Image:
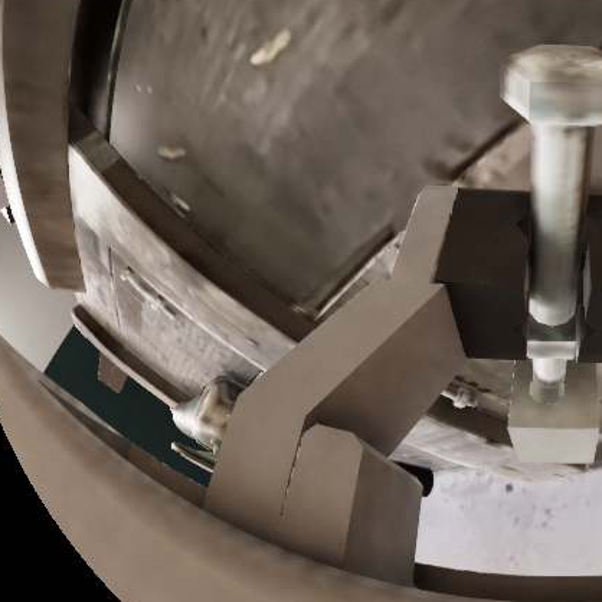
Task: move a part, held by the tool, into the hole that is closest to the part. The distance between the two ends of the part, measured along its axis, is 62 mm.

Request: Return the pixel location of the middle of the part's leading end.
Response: [548, 377]
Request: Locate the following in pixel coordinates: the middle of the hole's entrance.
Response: [547, 388]
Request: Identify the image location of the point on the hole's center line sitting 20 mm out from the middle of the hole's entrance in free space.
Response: [542, 335]
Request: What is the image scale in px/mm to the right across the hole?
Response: 4.9
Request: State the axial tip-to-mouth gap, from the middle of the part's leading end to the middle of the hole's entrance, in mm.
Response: 3.6 mm
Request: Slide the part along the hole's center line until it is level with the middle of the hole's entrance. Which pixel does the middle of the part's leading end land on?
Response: [549, 385]
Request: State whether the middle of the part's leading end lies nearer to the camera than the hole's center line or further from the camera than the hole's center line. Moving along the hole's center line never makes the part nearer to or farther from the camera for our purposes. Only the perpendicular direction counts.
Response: Further
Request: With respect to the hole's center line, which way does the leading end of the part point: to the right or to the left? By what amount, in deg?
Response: Left, 4 degrees
